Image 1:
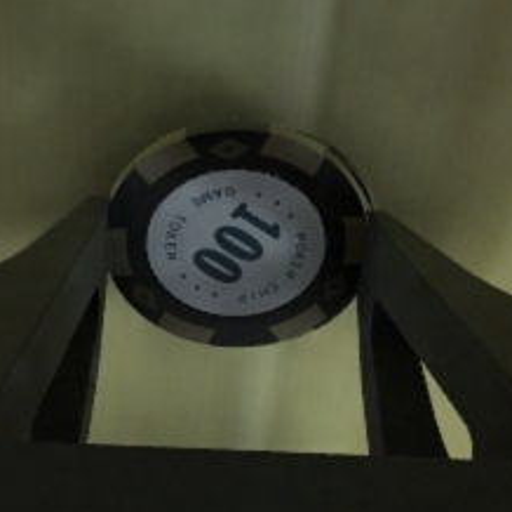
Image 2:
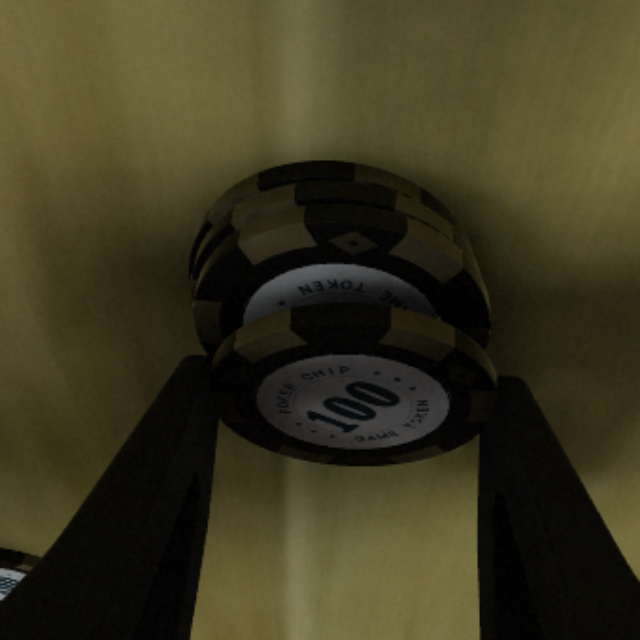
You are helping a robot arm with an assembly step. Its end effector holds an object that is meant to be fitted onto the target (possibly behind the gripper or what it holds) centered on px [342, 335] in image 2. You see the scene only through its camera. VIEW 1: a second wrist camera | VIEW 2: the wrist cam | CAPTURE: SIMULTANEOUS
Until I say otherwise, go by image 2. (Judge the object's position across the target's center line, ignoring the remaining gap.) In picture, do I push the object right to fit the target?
No

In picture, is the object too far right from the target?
Yes

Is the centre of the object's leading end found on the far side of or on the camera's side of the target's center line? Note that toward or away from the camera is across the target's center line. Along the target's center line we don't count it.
far side

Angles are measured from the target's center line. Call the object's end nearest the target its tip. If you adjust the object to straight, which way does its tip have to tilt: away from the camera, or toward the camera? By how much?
Away from the camera, 5 degrees

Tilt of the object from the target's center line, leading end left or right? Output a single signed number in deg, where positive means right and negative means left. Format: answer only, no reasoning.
-1
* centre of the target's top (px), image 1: (245, 260)
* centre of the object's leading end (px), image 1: (235, 234)
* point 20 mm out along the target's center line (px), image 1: (248, 352)
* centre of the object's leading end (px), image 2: (353, 387)
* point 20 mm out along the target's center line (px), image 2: (332, 464)
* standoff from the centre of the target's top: 2.9 mm
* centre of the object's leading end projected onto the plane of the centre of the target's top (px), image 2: (354, 371)
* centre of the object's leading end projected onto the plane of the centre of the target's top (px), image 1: (235, 221)
